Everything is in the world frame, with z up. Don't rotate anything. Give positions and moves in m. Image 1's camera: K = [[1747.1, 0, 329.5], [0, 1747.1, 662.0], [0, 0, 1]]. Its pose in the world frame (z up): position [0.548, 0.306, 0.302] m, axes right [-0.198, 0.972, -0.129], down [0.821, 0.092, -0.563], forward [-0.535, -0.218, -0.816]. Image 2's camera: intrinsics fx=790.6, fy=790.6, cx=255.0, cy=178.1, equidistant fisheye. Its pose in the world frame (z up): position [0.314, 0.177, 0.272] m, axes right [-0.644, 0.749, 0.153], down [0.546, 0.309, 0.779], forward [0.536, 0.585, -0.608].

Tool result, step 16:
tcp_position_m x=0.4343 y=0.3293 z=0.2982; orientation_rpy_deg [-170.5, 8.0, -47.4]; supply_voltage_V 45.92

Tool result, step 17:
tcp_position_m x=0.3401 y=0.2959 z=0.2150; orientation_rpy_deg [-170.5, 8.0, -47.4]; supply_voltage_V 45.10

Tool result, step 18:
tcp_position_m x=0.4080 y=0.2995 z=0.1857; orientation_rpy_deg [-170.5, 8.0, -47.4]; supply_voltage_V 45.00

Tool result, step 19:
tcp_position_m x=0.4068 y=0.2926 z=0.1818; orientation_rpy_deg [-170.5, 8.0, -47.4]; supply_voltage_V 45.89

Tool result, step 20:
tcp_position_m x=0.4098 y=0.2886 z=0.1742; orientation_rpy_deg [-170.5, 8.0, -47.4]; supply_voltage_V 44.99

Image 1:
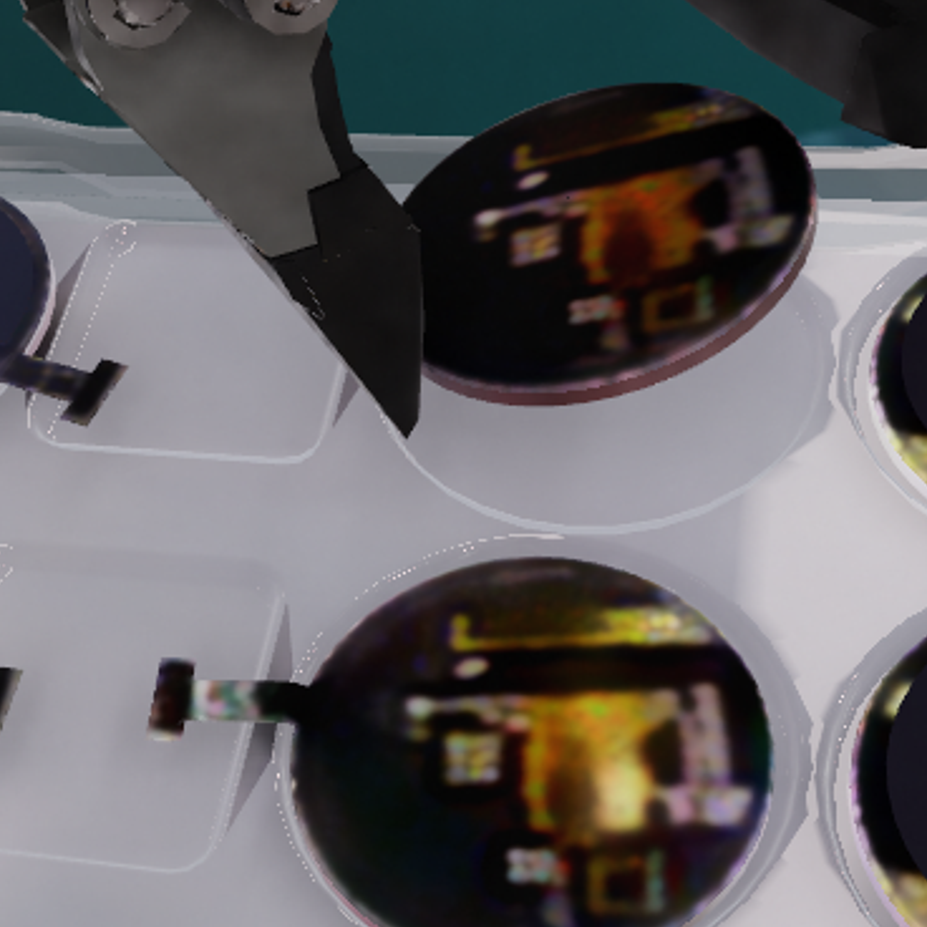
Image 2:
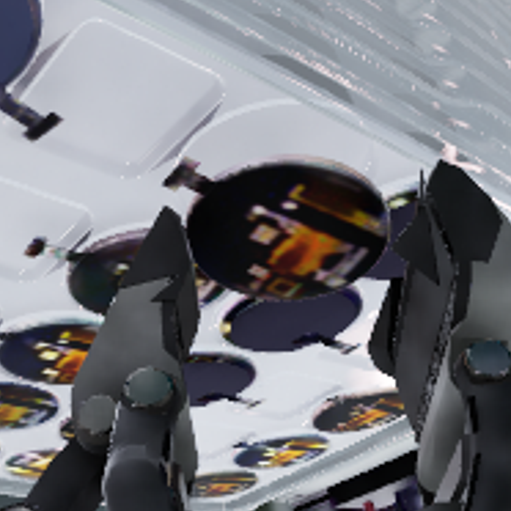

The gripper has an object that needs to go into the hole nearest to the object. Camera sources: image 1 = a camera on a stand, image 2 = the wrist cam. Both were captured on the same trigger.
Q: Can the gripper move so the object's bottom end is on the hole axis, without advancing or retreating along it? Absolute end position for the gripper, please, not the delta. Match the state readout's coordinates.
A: x=0.4101 y=0.2890 z=0.1742
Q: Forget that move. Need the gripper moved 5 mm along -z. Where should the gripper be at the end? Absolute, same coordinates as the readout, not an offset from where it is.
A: x=0.4098 y=0.2886 z=0.1692
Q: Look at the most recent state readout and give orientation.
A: [-170.5, 8.0, -47.4]
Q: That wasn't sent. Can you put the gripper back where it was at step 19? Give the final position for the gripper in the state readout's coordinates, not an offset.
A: x=0.4068 y=0.2926 z=0.1818
